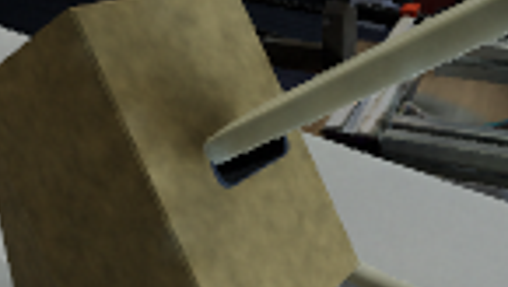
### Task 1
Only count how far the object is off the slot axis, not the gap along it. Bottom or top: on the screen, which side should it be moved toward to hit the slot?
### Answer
bottom

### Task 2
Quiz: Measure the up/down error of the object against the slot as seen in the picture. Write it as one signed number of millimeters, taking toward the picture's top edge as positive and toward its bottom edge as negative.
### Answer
+2.7 mm

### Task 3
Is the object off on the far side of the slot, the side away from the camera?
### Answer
No

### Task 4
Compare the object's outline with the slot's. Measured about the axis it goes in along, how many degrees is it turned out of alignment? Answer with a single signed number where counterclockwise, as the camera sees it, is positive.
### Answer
+6 degrees

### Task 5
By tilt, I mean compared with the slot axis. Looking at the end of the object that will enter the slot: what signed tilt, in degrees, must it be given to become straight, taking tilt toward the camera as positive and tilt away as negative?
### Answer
7°

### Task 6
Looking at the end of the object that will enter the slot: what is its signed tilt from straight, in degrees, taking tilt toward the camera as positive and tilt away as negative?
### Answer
-7°

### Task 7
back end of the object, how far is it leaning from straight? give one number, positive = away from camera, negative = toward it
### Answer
-7°
